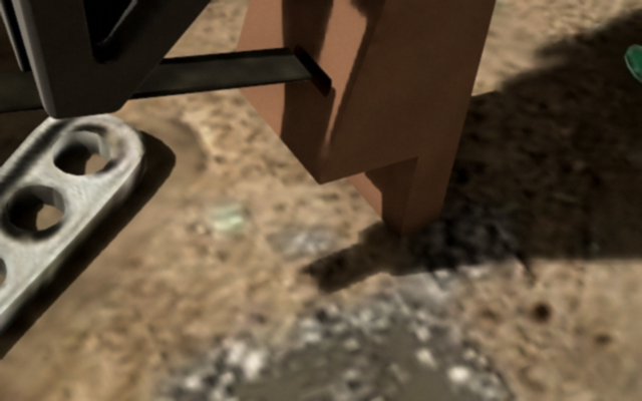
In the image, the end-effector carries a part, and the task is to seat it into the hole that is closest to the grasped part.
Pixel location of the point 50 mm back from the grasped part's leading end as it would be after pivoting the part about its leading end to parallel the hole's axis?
(91, 108)
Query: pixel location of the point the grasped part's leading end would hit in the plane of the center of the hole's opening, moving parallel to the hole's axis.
(324, 58)
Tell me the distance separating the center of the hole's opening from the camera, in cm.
27.5 cm
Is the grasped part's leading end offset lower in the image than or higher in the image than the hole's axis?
higher
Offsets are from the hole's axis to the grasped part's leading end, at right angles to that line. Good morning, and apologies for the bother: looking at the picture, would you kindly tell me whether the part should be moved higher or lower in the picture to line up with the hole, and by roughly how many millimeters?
Lower, by 1.9 mm
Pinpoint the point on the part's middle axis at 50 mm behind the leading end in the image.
(83, 85)
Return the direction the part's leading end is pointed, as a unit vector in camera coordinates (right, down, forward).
[0.82, -0.14, 0.56]
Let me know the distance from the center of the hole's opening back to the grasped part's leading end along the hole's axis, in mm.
6.8 mm
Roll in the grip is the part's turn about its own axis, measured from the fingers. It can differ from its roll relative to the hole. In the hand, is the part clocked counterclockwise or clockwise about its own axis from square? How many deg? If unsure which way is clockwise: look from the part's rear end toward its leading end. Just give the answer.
0 degrees
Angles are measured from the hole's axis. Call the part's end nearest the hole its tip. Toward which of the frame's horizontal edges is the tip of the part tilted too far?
Toward the bottom edge
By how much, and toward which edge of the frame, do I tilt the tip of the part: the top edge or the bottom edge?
5° toward the top edge
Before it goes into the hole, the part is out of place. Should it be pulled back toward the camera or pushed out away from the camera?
Pushed out
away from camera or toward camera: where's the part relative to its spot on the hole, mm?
toward camera, 5.5 mm
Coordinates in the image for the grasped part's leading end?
(299, 63)
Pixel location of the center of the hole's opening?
(311, 70)
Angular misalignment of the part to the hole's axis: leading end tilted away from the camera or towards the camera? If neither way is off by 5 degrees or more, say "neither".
neither
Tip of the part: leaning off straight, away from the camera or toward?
Toward
